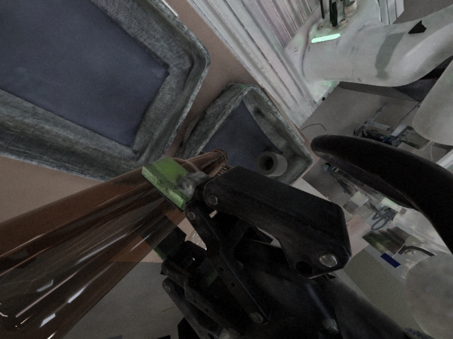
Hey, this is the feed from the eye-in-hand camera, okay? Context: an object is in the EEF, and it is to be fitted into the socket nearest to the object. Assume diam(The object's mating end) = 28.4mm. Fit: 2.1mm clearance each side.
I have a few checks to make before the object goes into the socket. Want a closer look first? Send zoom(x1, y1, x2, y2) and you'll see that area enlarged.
zoom(160, 110, 300, 250)
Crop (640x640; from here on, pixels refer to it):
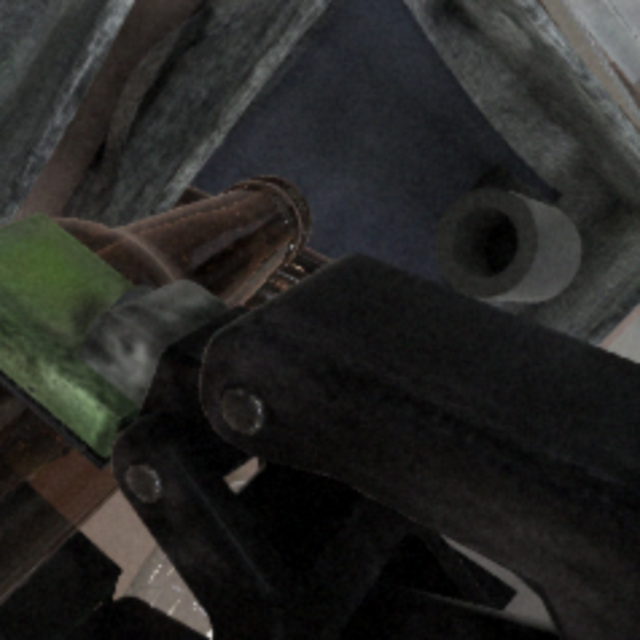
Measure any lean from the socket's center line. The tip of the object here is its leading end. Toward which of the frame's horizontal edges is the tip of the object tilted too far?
Toward the top edge
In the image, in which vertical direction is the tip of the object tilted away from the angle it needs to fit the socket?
Up
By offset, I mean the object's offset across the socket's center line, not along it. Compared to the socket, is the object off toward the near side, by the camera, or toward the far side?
Toward the near side, 8.9 mm.
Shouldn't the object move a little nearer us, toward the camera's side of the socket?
No
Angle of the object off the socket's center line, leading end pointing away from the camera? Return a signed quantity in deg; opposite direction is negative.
19
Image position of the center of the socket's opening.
[484, 242]
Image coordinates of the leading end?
[274, 216]
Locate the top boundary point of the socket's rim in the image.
[491, 207]
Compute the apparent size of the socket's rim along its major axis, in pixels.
71
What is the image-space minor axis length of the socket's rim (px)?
64
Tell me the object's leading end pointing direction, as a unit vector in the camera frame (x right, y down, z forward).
[0.40, -0.35, 0.85]
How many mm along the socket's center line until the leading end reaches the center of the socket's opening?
Unclear at this size: probably 141 to 177 mm. A closer look would settle it.
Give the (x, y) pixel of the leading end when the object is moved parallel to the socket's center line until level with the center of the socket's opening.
[498, 258]
